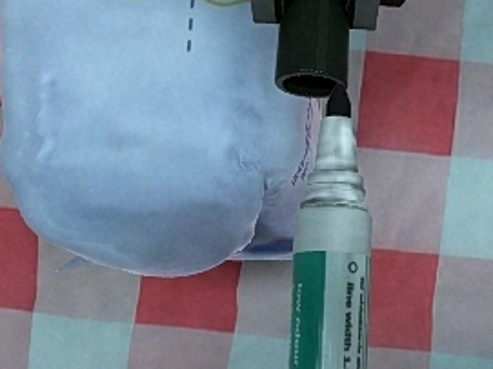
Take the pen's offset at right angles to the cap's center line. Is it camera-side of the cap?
Yes.
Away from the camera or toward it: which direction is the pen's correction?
Away from the camera.
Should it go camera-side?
No.
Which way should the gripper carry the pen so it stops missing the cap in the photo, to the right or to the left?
It should carry it to the left.
